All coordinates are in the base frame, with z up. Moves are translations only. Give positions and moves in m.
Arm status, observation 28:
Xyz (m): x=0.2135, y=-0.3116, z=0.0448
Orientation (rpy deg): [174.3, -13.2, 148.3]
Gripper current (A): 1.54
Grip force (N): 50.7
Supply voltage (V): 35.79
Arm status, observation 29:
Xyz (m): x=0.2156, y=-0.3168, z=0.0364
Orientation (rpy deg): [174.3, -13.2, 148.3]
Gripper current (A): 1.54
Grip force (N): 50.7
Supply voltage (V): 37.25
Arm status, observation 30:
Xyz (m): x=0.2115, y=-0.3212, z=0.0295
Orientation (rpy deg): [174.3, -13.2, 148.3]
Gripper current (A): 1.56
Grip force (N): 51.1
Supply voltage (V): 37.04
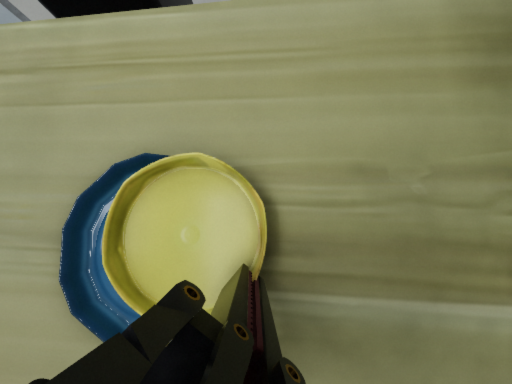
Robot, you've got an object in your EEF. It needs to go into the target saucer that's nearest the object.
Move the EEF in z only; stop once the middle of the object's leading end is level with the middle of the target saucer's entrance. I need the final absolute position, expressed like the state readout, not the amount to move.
x=0.2115, y=-0.3212, z=0.0289

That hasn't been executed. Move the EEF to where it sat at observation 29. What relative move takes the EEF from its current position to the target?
x=0.0041, y=0.0044, z=0.0069
